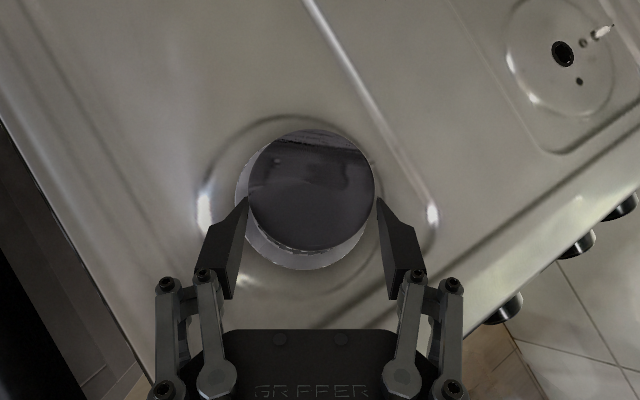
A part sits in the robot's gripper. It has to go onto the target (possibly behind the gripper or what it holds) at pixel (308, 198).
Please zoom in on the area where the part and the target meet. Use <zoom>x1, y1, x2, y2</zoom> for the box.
<zoom>150, 120, 350, 320</zoom>
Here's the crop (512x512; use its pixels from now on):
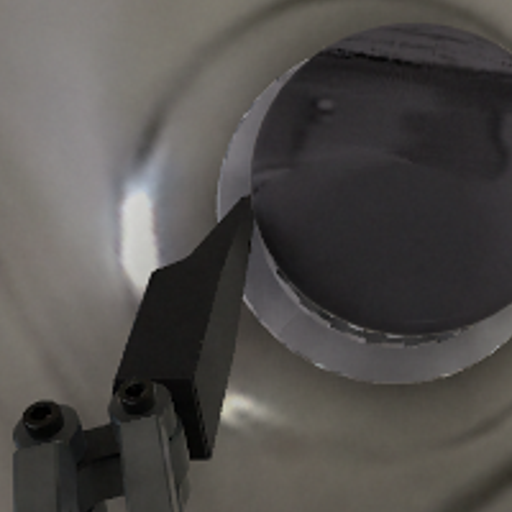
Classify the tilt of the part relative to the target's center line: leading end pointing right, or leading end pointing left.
Right
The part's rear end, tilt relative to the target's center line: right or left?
Left
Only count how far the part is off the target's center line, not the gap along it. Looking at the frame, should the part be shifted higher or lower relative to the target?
Lower
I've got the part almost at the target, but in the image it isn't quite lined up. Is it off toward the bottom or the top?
top
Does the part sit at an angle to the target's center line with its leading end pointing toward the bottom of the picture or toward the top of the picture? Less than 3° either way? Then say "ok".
Down
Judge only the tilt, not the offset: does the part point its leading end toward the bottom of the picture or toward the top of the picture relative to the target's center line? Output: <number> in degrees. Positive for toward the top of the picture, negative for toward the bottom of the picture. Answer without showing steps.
-9
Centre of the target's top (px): [405, 200]
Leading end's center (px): [414, 174]
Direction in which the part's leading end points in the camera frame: [-0.01, 0.32, 0.95]
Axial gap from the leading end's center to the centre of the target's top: 10.9 mm
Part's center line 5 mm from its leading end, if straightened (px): [419, 170]
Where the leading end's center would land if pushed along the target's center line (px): [403, 184]
